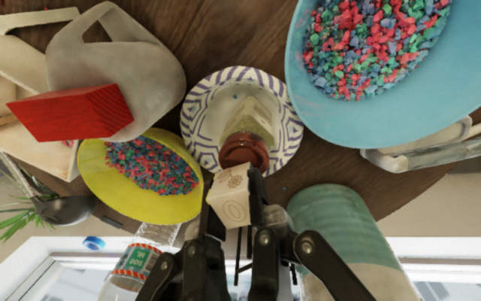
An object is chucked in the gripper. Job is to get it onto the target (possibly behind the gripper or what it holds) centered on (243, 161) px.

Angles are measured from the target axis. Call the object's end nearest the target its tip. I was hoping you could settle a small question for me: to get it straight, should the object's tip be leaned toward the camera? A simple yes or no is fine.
Yes
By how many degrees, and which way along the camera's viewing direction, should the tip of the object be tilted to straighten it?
4° toward the camera
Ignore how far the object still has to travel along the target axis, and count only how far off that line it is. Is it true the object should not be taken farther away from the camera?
Yes
